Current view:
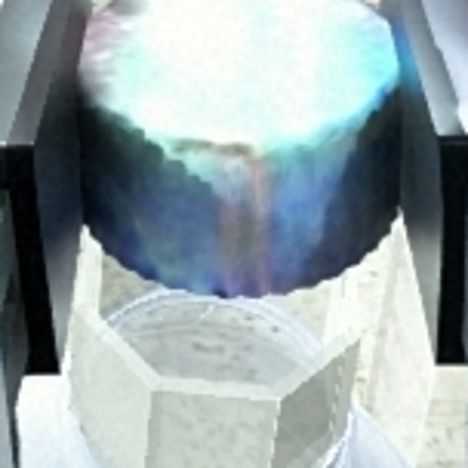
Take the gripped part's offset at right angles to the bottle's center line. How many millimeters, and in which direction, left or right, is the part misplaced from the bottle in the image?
0.7 mm, right
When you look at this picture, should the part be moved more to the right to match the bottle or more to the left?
left
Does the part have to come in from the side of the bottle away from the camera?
Yes
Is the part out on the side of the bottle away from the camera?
Yes
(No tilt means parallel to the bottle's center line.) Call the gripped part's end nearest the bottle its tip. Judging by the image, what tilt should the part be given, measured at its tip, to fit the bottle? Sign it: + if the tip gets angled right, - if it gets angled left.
-6°
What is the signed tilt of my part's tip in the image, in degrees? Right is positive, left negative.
6°
